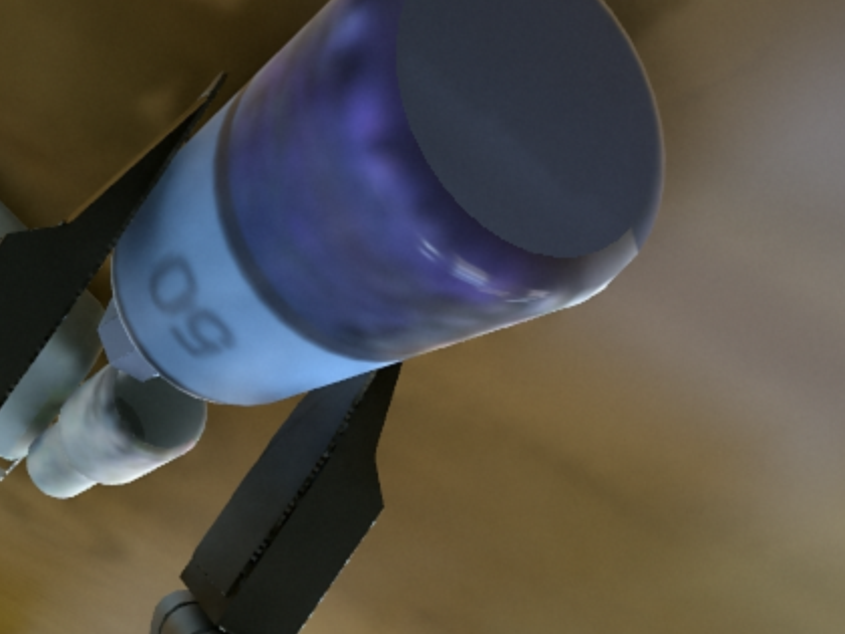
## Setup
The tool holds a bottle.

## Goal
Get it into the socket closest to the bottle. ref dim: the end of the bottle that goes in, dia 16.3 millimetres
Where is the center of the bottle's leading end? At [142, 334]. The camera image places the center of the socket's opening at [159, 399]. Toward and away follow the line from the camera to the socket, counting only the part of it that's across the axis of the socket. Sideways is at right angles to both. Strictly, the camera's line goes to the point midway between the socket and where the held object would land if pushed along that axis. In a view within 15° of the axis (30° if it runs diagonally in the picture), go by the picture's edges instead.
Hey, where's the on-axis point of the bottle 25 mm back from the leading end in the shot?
[200, 299]
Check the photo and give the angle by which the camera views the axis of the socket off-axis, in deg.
35
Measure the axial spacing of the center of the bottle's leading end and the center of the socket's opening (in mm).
4.9
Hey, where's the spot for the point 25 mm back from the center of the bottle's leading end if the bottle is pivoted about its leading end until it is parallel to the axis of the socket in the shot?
[213, 279]
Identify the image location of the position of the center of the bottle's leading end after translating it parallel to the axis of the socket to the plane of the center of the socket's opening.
[130, 344]
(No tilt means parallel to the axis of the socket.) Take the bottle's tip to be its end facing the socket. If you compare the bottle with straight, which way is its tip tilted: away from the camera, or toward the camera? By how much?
Away from the camera, 10 degrees
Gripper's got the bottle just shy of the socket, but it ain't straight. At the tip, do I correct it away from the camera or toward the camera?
Toward
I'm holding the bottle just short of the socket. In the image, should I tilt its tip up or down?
Down
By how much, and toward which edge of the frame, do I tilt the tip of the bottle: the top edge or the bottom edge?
4° toward the bottom edge
